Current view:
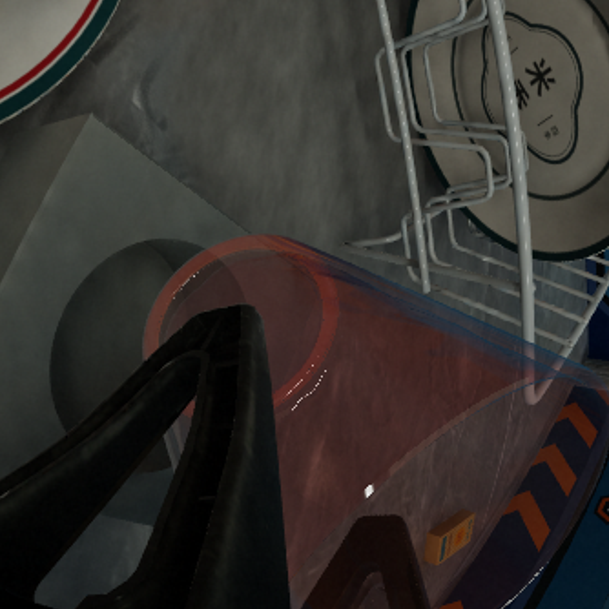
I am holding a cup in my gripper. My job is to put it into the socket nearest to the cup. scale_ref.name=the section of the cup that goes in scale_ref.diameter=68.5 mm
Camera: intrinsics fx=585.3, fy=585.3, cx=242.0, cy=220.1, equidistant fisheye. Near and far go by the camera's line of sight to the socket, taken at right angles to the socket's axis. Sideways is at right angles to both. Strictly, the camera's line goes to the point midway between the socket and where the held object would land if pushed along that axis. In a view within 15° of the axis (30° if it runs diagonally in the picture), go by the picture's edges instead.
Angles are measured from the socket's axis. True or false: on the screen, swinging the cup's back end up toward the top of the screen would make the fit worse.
False
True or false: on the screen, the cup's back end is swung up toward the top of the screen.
False
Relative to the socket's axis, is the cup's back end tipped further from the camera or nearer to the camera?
nearer
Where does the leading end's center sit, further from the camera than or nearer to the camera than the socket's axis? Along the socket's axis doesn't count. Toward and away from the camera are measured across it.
further
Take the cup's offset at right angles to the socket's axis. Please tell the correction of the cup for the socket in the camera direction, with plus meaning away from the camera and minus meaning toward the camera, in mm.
-15.4 mm
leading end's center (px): (244, 332)
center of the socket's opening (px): (162, 360)
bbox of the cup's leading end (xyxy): [141, 231, 335, 419]
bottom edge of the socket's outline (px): (126, 472)
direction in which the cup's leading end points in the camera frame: [-0.39, -0.30, 0.87]
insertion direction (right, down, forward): [-0.67, -0.04, 0.75]
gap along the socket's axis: 12.6 mm
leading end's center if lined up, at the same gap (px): (188, 370)
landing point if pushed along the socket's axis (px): (216, 325)
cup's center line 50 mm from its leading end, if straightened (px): (390, 368)
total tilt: 23°
